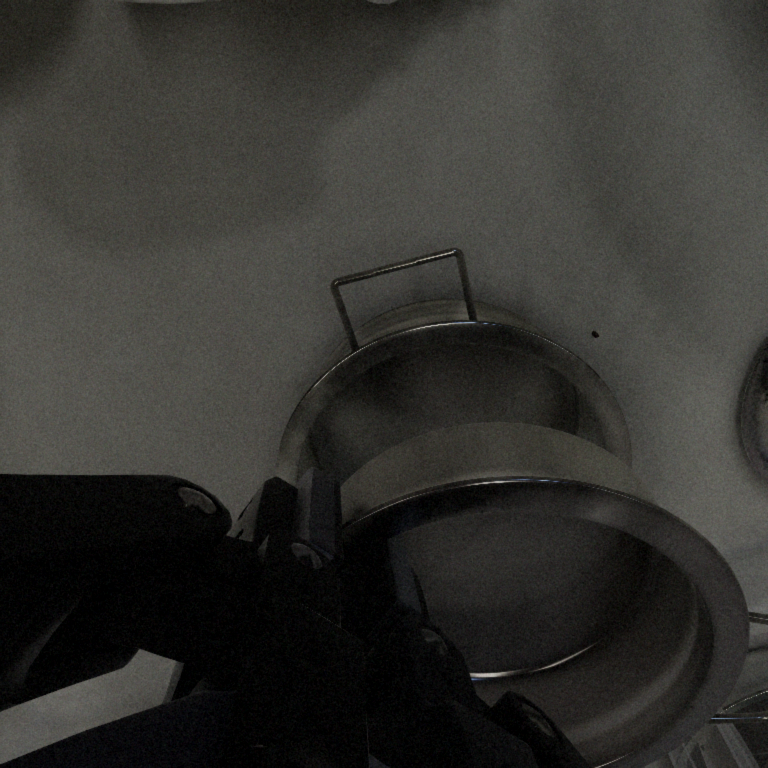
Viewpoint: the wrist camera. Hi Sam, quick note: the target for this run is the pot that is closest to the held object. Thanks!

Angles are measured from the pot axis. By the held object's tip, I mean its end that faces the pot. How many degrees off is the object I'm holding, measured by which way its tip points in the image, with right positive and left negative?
3°
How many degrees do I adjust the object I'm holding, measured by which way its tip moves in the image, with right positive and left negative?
-3°
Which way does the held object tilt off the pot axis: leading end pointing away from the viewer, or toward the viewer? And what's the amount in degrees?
2 degrees toward
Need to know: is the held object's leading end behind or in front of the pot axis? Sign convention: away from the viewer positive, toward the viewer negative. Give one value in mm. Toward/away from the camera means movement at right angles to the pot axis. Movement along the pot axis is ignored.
+4.3
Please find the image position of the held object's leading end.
[485, 562]
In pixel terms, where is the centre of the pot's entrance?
[453, 486]
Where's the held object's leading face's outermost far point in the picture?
[506, 672]
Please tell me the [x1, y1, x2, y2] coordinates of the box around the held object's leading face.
[314, 418, 661, 674]
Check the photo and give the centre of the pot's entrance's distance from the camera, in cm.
19.0 cm
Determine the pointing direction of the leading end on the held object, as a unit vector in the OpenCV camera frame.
[0.02, -0.50, 0.86]
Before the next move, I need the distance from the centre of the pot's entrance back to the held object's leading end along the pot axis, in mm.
26.7
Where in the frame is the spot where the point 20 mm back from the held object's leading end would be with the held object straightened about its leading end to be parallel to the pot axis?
[499, 626]
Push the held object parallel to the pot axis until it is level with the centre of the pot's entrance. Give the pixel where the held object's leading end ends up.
[471, 496]
